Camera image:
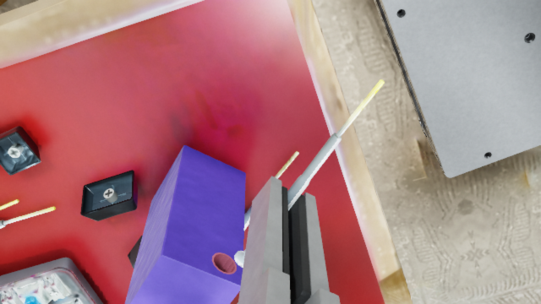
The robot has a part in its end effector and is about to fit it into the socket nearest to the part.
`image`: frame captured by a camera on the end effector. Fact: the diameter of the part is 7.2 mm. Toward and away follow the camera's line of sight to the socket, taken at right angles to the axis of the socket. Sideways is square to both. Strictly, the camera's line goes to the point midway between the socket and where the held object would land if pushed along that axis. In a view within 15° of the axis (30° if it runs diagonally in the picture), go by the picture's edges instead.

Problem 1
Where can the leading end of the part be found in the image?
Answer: [241, 261]
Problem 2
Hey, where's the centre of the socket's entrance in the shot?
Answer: [224, 263]
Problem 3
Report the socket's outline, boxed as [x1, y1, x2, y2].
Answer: [213, 254, 234, 272]
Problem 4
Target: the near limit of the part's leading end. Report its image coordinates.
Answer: [238, 266]
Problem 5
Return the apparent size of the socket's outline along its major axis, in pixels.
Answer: 24 px
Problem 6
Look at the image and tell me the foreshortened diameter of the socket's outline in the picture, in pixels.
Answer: 15 px
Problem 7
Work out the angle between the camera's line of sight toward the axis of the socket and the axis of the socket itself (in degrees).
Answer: 51°
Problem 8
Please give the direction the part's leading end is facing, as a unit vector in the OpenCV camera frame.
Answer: [-0.52, 0.73, 0.44]
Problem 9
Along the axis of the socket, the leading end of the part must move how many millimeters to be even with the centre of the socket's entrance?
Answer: 8.6 mm
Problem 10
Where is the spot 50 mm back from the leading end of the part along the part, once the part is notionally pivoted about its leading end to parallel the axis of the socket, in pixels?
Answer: [314, 163]
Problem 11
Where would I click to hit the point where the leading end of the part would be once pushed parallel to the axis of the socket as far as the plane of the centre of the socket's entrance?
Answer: [231, 276]
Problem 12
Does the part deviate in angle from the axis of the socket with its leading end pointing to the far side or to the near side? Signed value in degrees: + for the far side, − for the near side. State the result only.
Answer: -1
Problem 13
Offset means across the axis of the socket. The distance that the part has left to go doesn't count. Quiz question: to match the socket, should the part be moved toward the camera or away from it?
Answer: Away from it
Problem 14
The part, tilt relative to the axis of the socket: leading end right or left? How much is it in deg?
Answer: left, 1°
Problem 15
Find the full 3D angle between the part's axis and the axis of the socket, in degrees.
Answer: 1°
